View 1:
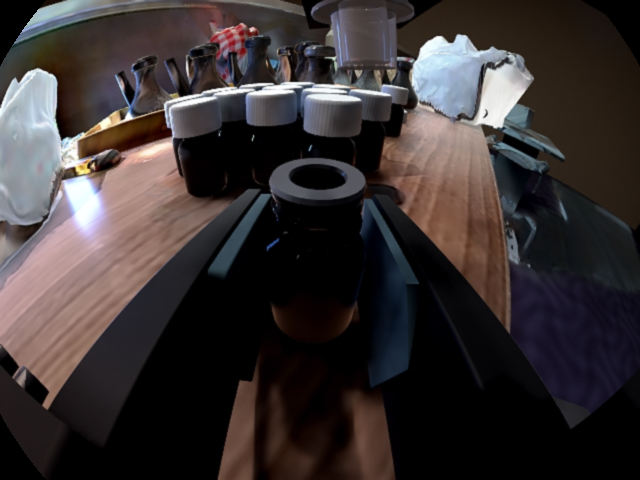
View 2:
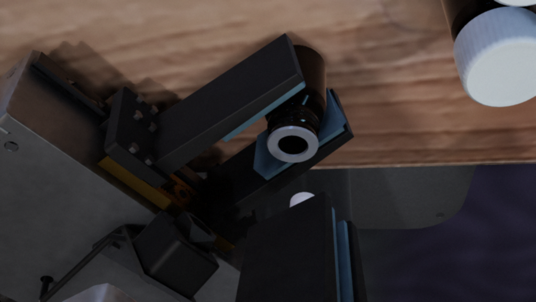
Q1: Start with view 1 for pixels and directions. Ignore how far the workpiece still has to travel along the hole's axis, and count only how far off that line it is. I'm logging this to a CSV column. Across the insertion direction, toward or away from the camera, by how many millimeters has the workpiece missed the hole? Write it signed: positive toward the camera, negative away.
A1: -1.2

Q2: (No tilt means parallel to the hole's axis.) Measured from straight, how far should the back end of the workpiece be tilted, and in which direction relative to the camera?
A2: 6°, toward the camera

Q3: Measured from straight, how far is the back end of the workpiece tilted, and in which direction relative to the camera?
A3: 6°, away from the camera

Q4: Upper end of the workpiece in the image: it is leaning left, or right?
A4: left

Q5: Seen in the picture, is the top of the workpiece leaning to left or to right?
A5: left

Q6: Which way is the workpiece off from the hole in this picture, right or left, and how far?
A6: Right, 7.2 mm
